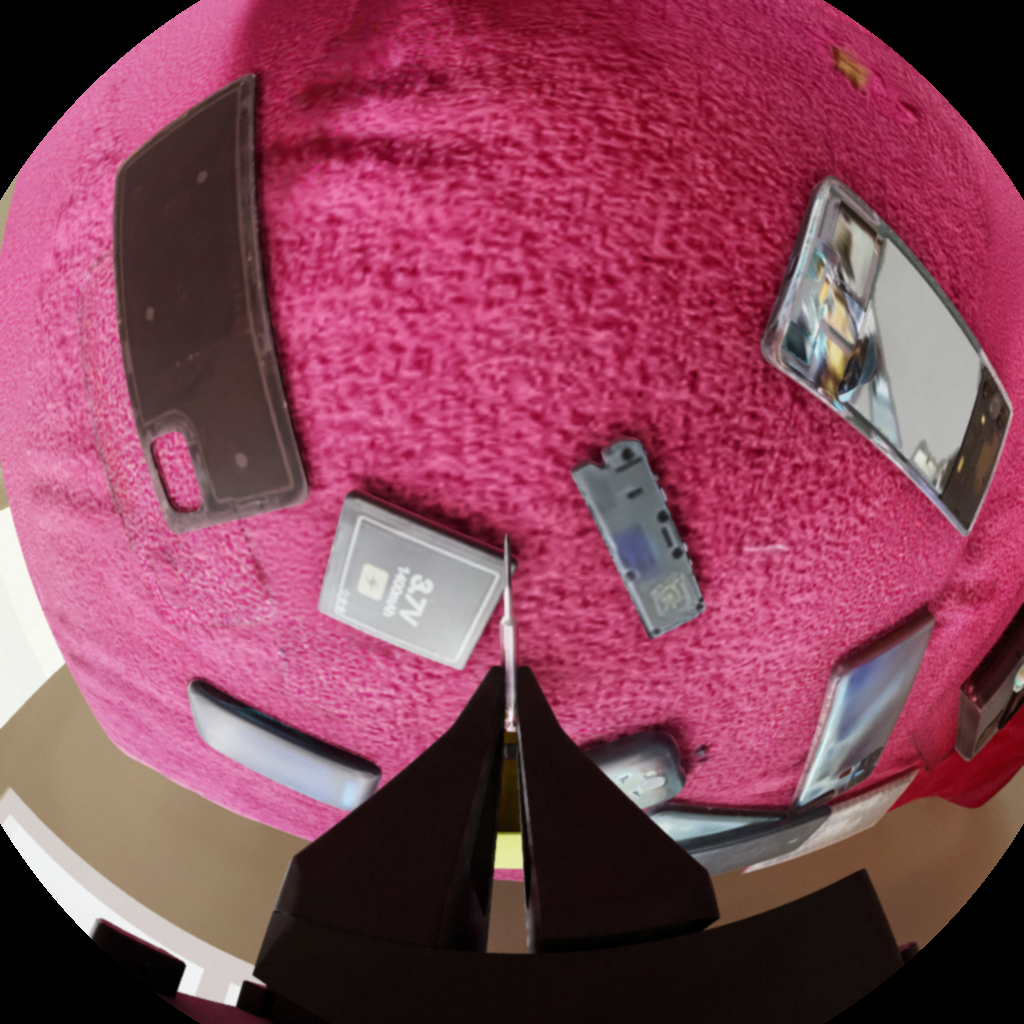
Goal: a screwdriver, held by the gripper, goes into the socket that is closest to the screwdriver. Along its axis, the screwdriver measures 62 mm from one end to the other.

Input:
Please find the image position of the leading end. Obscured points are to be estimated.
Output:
(511, 727)
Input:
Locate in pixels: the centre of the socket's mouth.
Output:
(511, 751)
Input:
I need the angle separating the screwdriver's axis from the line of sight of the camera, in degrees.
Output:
39 deg
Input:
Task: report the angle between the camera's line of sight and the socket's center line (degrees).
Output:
36 deg
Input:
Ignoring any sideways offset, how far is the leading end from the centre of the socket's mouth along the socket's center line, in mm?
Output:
9 mm
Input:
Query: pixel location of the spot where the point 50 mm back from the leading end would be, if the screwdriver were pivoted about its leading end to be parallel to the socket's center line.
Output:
(506, 582)
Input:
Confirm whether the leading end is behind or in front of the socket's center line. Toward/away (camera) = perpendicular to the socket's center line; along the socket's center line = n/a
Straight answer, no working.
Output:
behind
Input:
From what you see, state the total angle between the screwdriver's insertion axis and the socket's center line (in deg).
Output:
0 deg
